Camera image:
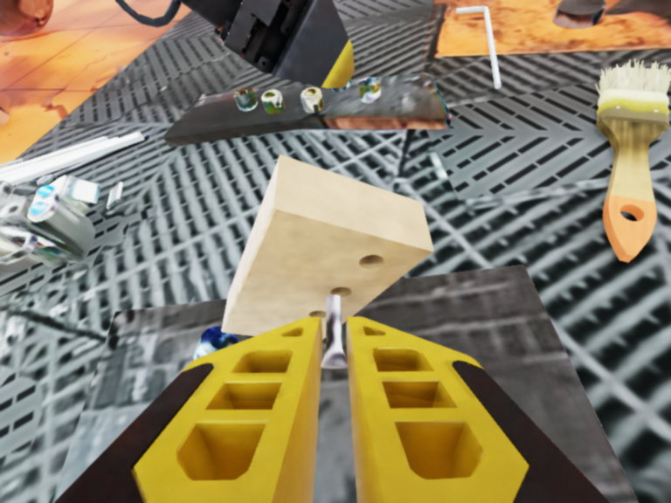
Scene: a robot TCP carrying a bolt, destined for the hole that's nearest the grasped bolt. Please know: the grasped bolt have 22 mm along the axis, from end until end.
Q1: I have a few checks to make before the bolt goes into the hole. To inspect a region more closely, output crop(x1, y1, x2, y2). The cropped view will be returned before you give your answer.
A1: crop(260, 230, 400, 370)
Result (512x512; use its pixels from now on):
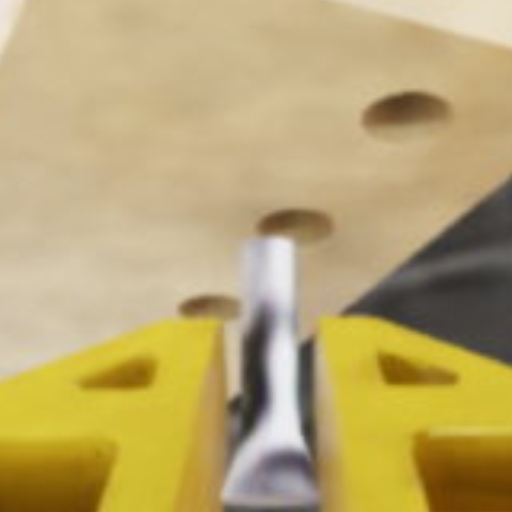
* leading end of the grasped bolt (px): (268, 245)
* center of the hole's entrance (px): (295, 227)
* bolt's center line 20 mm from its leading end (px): (270, 475)
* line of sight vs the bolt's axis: 72°
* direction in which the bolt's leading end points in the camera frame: [-0.01, -0.89, 0.45]
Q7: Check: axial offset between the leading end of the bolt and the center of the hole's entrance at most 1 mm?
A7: no
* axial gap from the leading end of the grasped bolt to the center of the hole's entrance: 4.4 mm
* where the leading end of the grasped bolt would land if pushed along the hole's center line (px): (266, 203)
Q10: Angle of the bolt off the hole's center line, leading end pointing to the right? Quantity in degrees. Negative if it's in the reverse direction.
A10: 1
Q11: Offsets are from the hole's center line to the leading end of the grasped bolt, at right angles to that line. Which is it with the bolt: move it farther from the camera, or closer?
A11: Move it farther from the camera, 5.2 mm.
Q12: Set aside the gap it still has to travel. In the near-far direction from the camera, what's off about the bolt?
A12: It's too near the camera.
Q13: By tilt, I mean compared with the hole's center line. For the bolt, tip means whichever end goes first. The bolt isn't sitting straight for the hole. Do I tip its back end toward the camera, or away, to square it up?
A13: Toward
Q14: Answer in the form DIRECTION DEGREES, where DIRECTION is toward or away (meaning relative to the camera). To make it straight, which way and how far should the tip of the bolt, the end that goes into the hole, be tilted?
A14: away 8
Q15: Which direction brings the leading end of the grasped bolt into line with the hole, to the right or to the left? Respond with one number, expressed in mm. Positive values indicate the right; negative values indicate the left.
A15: 2.7
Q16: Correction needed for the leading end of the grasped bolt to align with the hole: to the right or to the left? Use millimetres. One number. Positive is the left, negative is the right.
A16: -2.7
